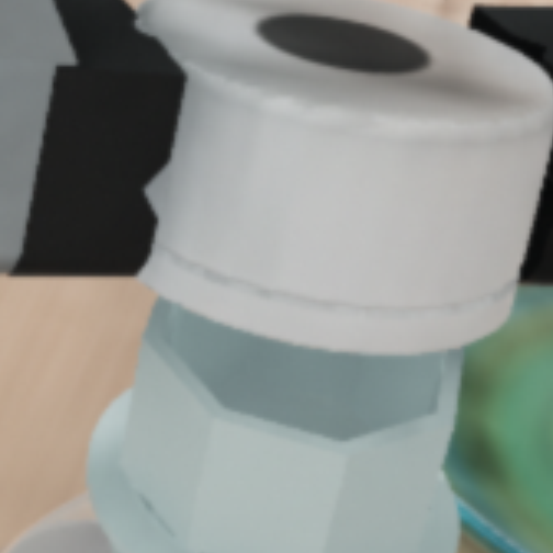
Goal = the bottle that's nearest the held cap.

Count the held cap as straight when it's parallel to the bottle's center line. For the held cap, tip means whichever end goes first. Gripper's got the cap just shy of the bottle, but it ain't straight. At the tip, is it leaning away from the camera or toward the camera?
Toward
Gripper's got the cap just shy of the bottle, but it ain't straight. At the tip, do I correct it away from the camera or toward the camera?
Away
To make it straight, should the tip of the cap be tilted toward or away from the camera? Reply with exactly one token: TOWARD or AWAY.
AWAY
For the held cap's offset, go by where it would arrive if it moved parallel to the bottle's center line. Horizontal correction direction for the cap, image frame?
right
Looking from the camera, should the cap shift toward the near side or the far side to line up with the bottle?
Far side
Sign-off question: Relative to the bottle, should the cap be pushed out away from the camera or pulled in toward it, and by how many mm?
Out away from the camera, 2.6 mm
